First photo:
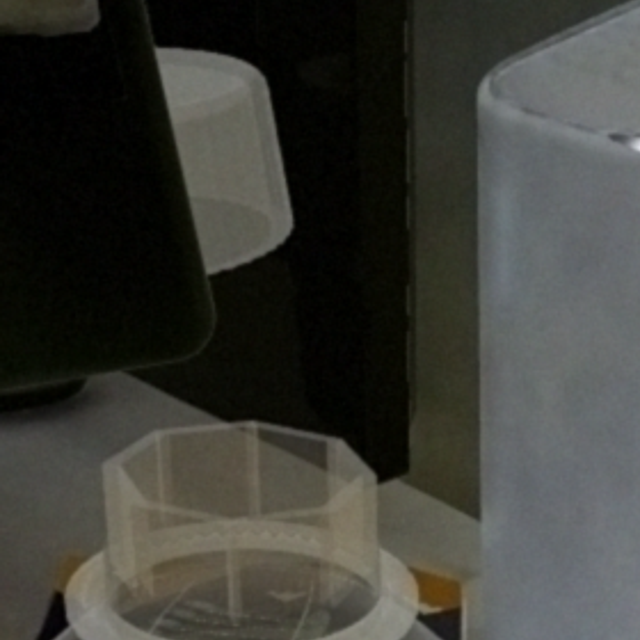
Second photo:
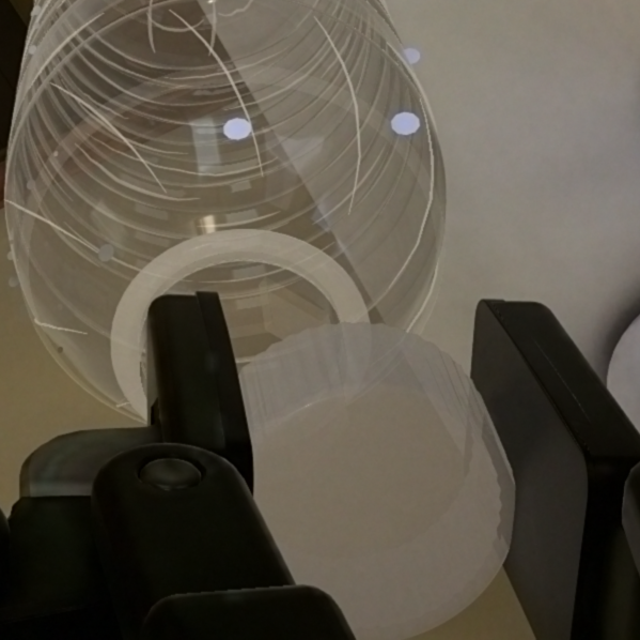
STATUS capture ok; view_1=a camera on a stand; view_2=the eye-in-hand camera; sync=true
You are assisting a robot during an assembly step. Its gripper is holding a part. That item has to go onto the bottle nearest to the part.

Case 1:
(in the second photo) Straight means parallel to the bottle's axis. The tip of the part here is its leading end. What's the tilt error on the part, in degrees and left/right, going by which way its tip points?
2° left
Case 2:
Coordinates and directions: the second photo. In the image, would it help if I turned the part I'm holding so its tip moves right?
Yes
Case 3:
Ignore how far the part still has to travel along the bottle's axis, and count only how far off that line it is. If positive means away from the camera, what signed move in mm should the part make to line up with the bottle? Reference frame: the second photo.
+6.7 mm
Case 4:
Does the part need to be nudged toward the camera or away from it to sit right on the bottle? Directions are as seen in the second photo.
Away from it
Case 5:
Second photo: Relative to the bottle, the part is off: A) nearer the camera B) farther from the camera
A
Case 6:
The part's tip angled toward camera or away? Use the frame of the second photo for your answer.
away
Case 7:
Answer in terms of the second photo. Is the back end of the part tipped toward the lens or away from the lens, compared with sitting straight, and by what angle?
Toward the lens, 7°
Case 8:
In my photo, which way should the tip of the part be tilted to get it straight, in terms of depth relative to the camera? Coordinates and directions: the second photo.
Toward the camera
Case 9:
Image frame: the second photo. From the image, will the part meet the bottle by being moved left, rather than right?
Yes
